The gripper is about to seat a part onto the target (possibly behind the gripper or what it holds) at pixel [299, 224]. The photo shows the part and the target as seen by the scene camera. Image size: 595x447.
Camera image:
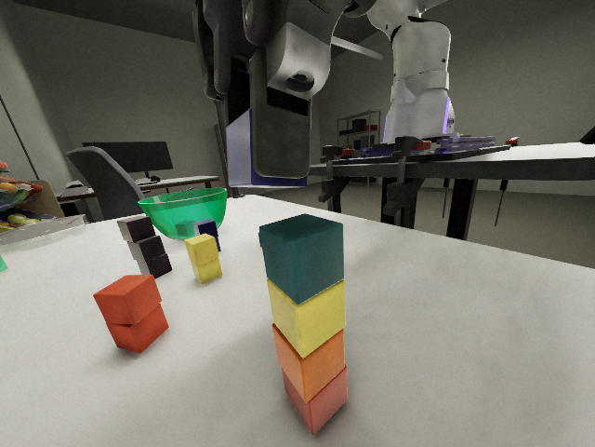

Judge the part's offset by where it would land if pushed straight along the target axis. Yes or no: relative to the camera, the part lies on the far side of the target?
Yes
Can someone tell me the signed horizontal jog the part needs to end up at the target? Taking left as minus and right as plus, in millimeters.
+12 mm
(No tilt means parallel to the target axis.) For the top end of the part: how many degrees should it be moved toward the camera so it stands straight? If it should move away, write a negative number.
+9°
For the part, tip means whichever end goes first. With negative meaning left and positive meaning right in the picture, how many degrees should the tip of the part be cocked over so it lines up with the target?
6°
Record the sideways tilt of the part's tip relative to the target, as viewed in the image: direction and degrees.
Left, 6°
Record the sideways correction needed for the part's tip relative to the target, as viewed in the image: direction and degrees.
Right, 6°
